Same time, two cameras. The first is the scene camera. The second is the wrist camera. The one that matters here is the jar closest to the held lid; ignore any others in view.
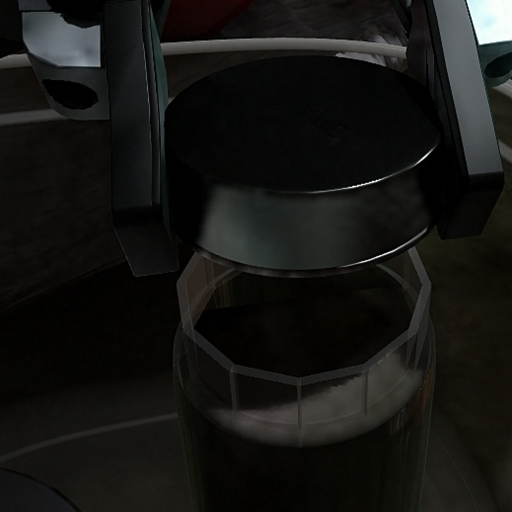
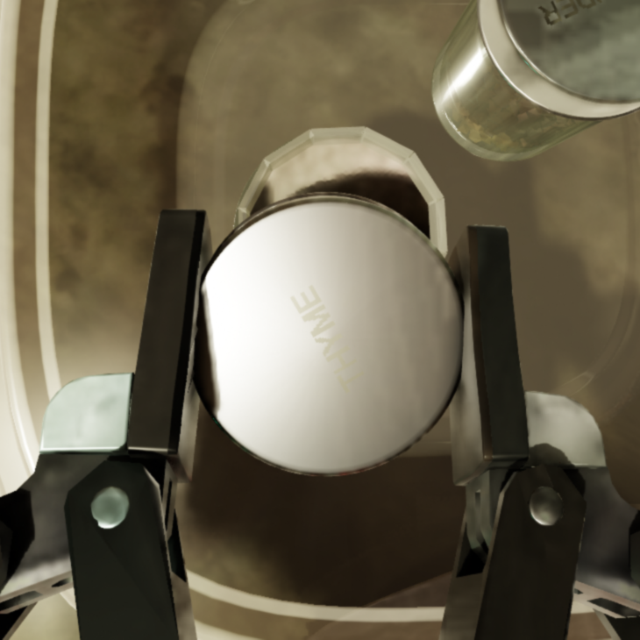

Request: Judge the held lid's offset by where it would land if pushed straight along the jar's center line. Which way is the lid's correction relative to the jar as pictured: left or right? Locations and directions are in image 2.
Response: Right

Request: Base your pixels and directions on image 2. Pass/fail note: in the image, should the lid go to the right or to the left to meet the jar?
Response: To the right

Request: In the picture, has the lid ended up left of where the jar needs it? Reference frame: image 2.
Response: Yes

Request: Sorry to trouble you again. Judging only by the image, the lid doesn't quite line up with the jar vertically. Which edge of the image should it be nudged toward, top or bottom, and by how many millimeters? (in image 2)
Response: Top, 16.1 mm

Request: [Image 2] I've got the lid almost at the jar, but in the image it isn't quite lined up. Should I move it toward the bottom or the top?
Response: top

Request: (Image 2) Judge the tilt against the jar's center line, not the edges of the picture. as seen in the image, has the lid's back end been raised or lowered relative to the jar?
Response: it's been lowered.
